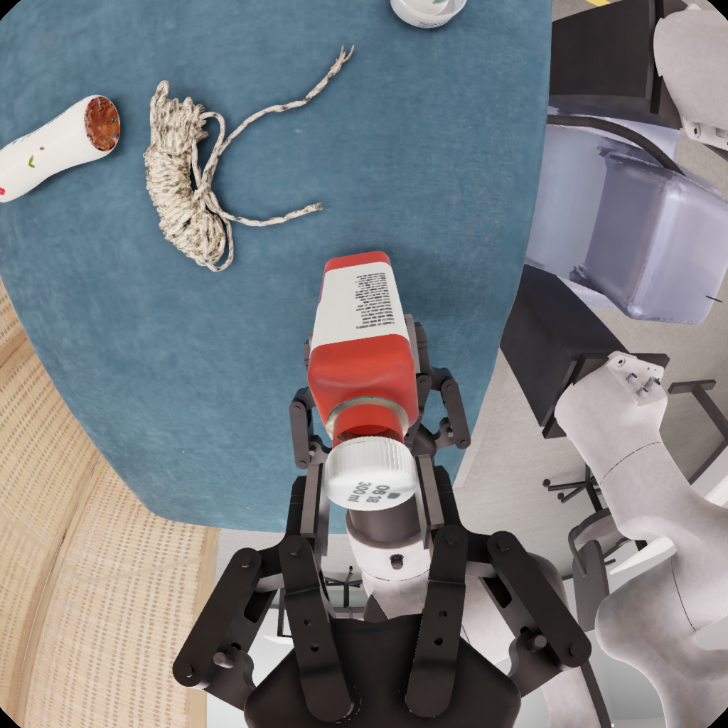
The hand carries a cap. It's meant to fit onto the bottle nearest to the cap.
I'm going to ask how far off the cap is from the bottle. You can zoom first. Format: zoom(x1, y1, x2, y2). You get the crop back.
zoom(280, 380, 450, 550)
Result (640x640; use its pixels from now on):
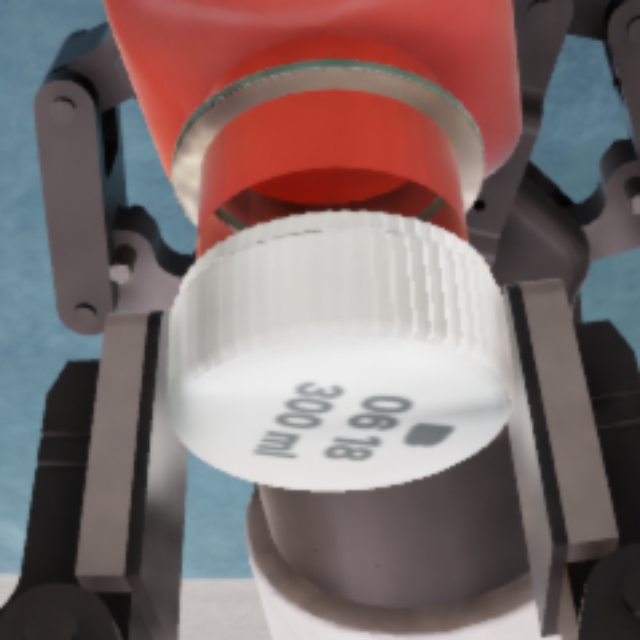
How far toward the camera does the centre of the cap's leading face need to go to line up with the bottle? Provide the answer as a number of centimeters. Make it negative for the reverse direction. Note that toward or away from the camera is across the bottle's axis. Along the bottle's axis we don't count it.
-0.21
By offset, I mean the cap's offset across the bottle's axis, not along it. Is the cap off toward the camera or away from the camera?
toward the camera
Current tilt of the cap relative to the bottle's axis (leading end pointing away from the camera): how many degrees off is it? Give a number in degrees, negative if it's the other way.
-2
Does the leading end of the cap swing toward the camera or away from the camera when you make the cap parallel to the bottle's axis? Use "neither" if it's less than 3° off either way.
neither
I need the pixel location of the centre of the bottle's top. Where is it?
x=328, y=179
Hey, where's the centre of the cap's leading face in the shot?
x=336, y=301
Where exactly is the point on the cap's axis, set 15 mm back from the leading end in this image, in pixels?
x=342, y=408
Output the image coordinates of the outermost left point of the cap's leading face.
x=178, y=308
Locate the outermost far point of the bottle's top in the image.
x=333, y=272
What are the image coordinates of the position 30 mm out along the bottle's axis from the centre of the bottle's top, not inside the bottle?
x=338, y=366
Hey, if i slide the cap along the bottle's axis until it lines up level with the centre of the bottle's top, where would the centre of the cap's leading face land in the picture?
x=329, y=169
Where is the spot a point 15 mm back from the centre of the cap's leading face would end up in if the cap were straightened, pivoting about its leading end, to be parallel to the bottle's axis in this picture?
x=341, y=405
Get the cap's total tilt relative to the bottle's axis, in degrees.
2°
